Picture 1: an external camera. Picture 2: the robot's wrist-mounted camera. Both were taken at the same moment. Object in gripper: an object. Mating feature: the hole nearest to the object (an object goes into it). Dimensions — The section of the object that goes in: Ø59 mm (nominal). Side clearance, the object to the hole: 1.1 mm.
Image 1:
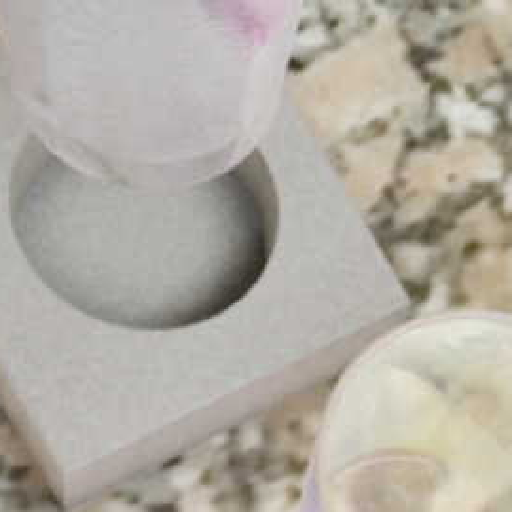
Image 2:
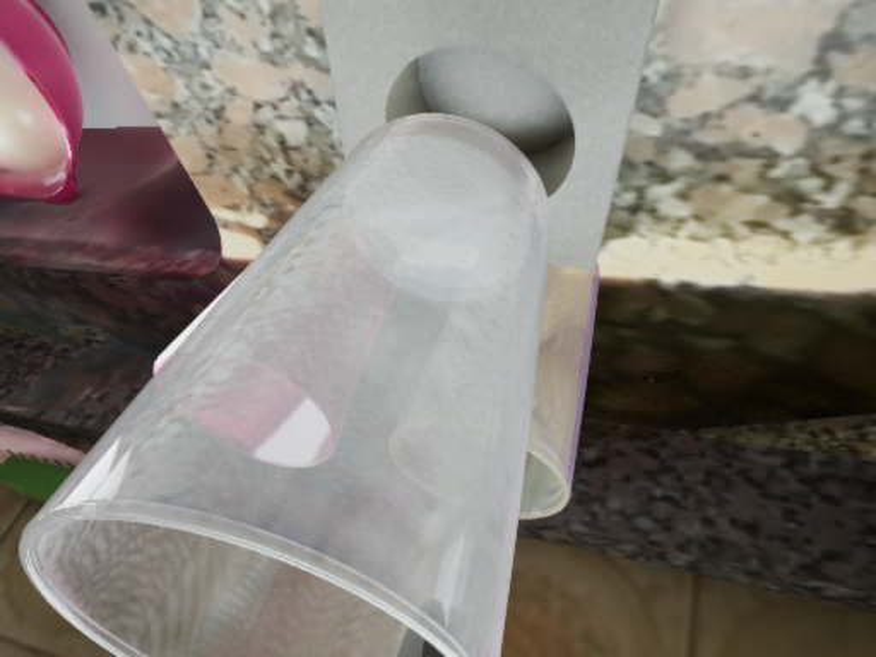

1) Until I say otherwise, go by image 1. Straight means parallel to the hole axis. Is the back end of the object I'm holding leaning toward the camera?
No.

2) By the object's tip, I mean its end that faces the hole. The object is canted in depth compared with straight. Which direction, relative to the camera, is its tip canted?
Toward the camera

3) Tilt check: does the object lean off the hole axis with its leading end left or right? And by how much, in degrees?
2 deg right

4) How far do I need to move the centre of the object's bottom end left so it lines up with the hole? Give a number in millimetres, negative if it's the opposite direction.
-2.6

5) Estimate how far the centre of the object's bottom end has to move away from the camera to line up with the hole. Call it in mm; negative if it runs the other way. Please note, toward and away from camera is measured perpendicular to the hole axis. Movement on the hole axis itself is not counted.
-11.0

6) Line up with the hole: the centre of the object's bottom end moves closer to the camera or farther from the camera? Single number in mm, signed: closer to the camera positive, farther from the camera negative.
11.0
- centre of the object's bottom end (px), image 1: [145, 80]
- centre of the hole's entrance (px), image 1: [147, 205]
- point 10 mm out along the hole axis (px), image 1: [148, 190]
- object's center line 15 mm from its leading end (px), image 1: [146, 39]
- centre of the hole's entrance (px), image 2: [477, 138]
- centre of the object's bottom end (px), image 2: [444, 211]
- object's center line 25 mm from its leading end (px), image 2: [419, 269]
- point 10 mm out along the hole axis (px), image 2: [468, 157]
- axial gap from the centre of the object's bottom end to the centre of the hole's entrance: 46.4 mm
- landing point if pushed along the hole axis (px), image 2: [490, 111]
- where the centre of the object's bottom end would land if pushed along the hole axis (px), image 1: [139, 159]
